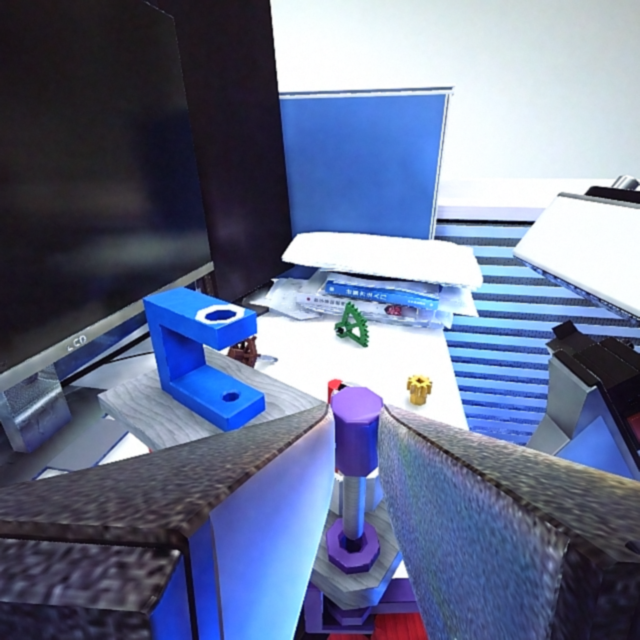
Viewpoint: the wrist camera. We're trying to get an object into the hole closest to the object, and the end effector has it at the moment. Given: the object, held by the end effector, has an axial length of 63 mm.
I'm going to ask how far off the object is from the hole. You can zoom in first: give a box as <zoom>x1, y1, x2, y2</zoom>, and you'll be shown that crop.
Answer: <zoom>290, 470, 420, 600</zoom>
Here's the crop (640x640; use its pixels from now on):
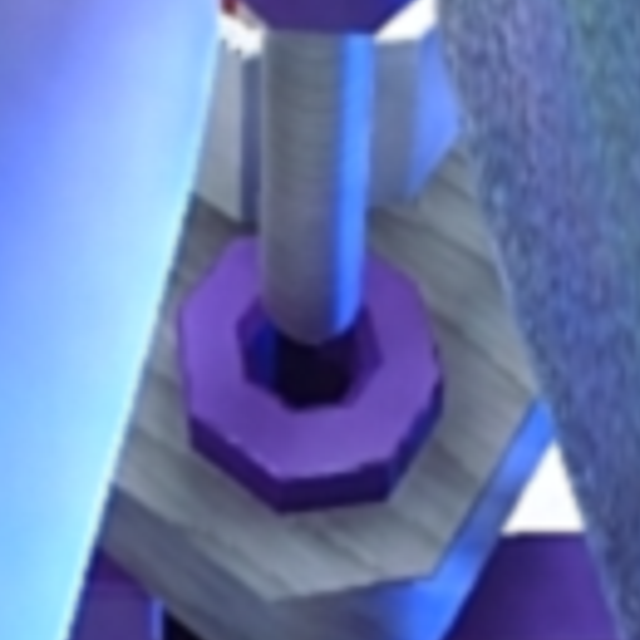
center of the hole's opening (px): (308, 343)
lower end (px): (308, 317)
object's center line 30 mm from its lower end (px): (317, 56)
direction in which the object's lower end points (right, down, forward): [0.03, 0.85, 0.53]
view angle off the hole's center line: 35 deg
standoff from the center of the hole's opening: 1.9 mm
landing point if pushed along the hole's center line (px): (307, 335)
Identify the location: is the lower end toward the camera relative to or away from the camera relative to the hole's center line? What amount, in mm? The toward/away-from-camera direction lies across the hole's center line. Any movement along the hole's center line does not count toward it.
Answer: away, 0.6 mm
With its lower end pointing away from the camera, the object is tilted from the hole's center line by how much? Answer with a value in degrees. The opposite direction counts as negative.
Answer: 8
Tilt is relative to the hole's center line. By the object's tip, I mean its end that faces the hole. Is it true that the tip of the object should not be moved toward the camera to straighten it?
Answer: No
